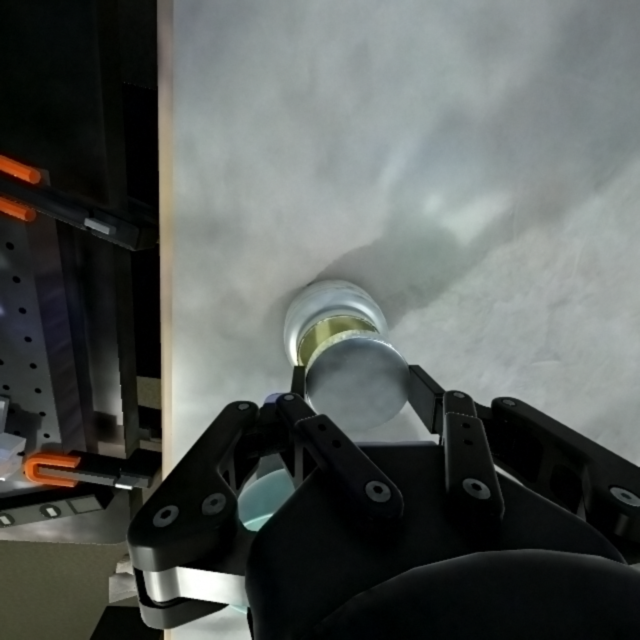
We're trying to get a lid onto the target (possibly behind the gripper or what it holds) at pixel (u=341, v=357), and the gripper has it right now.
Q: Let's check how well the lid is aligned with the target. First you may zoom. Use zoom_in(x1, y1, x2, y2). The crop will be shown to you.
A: zoom_in(260, 270, 470, 480)
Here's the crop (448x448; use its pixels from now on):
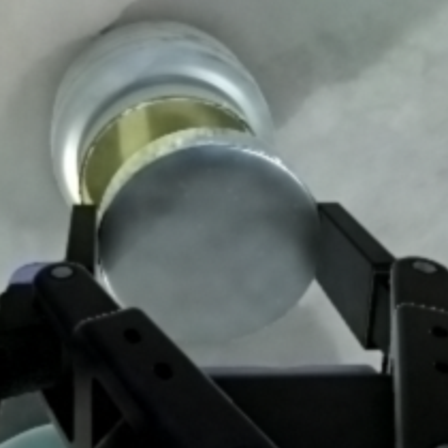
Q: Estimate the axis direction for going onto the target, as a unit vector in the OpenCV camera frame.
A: [-0.06, -0.34, 0.94]
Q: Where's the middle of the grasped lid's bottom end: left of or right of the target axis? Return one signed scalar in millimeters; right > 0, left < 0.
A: 4.9
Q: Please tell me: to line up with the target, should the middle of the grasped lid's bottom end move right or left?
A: left
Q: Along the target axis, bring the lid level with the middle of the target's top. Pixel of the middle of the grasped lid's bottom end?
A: (198, 210)
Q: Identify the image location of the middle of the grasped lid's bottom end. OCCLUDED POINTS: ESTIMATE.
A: (204, 227)
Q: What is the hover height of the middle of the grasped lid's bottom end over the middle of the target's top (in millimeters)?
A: 9.7 mm
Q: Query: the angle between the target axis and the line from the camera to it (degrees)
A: 29°
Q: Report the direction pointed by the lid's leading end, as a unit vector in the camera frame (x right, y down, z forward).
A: [-0.02, -0.30, 0.95]
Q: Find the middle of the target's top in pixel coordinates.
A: (174, 186)
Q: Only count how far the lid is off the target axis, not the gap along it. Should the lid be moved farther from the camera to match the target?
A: No
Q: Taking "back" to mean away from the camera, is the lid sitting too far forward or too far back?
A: too far back
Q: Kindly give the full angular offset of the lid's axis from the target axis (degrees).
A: 4°
